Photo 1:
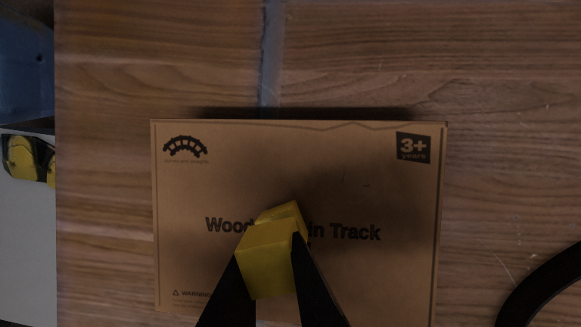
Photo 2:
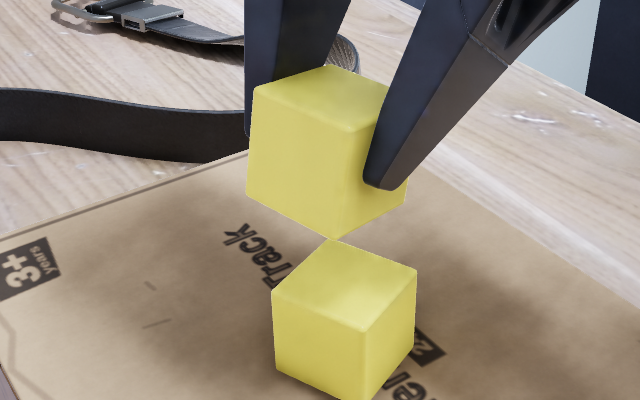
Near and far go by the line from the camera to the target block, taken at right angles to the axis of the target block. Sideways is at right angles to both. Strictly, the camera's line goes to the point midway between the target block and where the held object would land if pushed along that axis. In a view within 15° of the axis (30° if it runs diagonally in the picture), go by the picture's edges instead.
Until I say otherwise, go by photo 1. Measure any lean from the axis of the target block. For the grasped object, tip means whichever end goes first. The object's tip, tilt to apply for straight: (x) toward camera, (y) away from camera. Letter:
y
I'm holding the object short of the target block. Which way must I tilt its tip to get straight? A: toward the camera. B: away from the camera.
B
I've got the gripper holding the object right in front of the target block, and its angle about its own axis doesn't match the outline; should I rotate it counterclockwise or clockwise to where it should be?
Rotate it 7° counterclockwise.
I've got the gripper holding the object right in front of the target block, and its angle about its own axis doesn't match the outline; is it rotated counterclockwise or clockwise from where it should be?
It's rotated 7° clockwise from where it should be.
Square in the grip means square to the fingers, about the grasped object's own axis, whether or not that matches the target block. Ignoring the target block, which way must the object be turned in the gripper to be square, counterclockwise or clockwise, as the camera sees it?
It must be turned counterclockwise in the gripper.
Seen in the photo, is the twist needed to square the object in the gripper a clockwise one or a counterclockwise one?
It's a counterclockwise twist.
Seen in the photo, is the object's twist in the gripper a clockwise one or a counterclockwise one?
It's a clockwise twist.
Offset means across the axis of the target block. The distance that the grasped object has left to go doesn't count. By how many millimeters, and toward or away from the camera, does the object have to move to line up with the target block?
4.2 mm away from the camera.
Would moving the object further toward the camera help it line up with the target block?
No
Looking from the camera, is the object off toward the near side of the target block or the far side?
Near side
